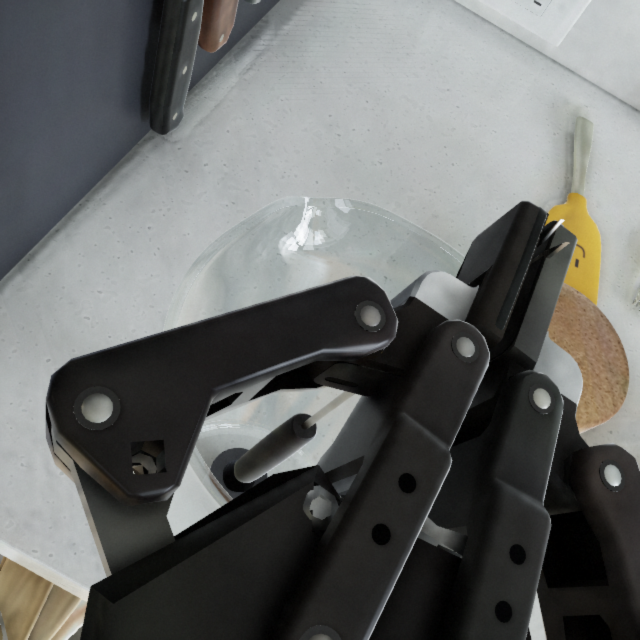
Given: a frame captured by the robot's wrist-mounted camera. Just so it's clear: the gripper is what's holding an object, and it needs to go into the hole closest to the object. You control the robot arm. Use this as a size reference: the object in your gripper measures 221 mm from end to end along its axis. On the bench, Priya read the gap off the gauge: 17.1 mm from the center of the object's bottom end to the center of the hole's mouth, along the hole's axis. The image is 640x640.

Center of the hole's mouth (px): [239, 475]
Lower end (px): [244, 471]
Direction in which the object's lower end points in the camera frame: [-0.39, 0.41, 0.83]
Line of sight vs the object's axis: 21 deg
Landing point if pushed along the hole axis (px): [237, 481]

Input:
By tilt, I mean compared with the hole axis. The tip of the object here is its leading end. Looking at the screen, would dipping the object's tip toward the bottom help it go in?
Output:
Yes

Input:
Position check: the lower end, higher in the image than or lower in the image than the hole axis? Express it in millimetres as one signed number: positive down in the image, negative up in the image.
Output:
+3

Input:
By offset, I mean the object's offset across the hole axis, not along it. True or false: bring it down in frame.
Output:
False

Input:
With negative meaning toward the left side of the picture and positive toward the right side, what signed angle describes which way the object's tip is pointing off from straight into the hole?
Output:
-5°
